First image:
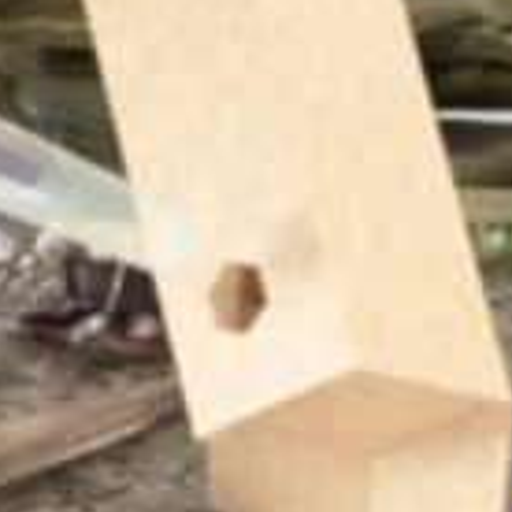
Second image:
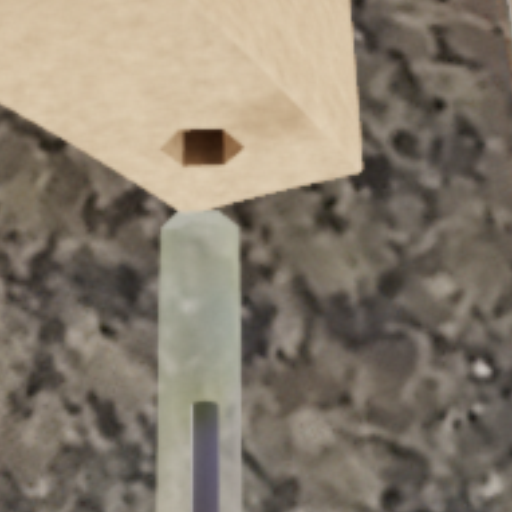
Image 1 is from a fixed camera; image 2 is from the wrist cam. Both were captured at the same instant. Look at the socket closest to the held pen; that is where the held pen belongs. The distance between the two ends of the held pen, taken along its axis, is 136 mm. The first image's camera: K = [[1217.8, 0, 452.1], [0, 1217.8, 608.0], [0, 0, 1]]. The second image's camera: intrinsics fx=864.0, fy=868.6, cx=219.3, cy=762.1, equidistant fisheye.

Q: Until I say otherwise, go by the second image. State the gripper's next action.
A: Tilt the held pen's tail end 5 degrees further from the camera, pivoting on its leading end. Shift the held pen 0.38 cm further from the camera. Then slide it straight in.
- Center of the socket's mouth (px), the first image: [236, 297]
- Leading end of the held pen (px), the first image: [171, 243]
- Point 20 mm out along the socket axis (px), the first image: [116, 264]
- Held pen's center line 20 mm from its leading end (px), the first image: [32, 181]
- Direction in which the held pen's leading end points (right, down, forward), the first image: [0.45, 0.03, 0.89]
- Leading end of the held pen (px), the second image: [199, 226]
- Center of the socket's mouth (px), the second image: [202, 148]
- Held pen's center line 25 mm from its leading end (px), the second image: [199, 448]
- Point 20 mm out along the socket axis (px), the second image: [201, 304]
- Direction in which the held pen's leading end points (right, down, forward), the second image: [0.00, -1.00, -0.07]
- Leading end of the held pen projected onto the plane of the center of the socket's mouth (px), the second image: [200, 130]
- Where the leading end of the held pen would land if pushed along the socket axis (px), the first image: [241, 265]
